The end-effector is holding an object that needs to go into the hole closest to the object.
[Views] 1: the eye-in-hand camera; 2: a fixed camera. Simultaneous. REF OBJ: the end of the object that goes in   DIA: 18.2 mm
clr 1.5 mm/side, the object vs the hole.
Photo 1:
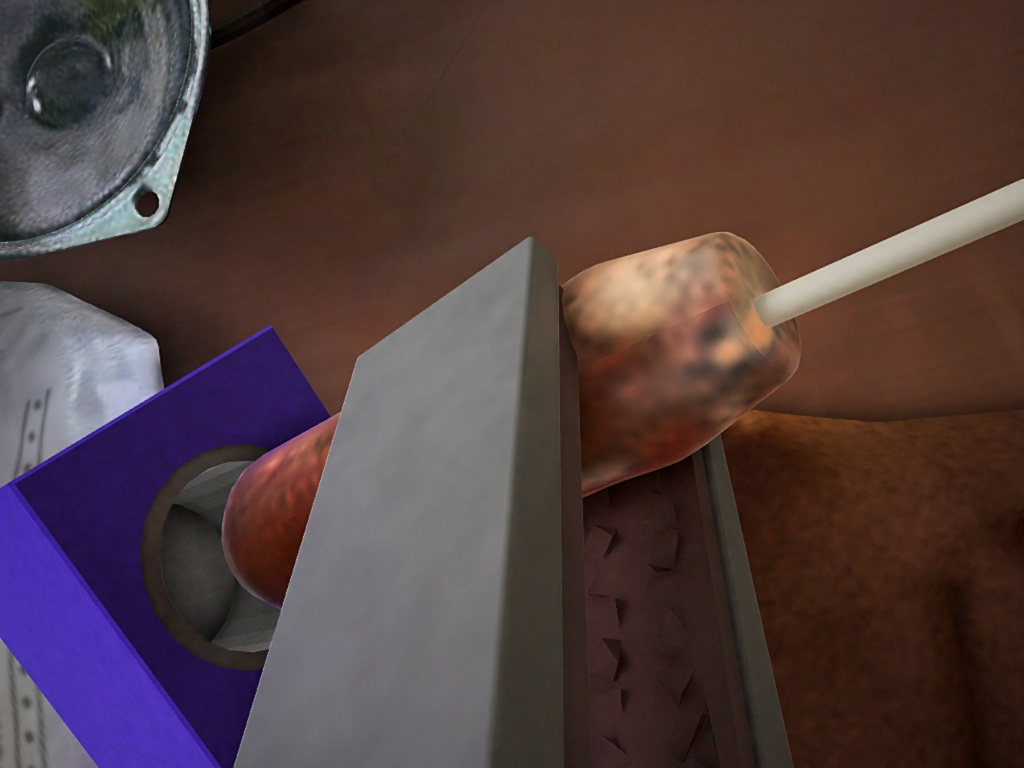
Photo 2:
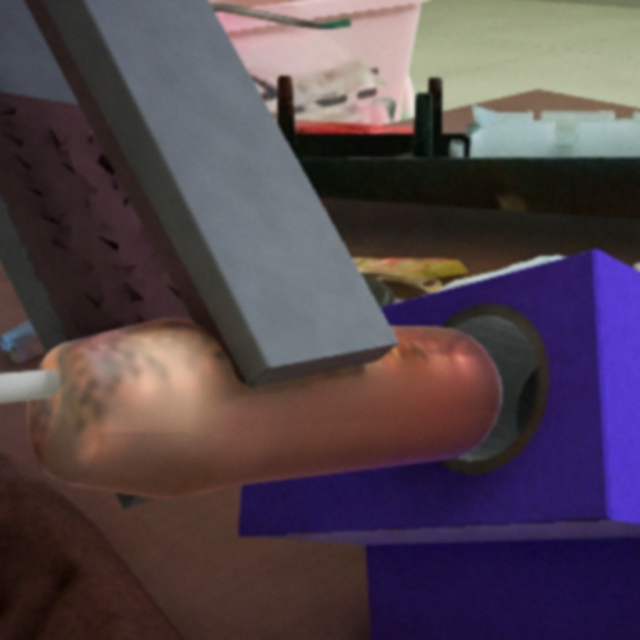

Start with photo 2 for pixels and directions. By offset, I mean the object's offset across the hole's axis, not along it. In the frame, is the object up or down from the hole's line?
It's down from the line in the frame.

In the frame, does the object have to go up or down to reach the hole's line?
It has to go up in the frame.

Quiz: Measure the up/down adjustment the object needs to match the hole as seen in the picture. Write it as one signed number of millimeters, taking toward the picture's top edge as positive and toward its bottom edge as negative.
+0.9 mm

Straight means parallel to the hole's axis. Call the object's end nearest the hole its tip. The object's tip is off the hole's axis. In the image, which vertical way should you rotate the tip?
Down

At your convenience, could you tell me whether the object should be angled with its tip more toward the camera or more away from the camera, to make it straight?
Toward
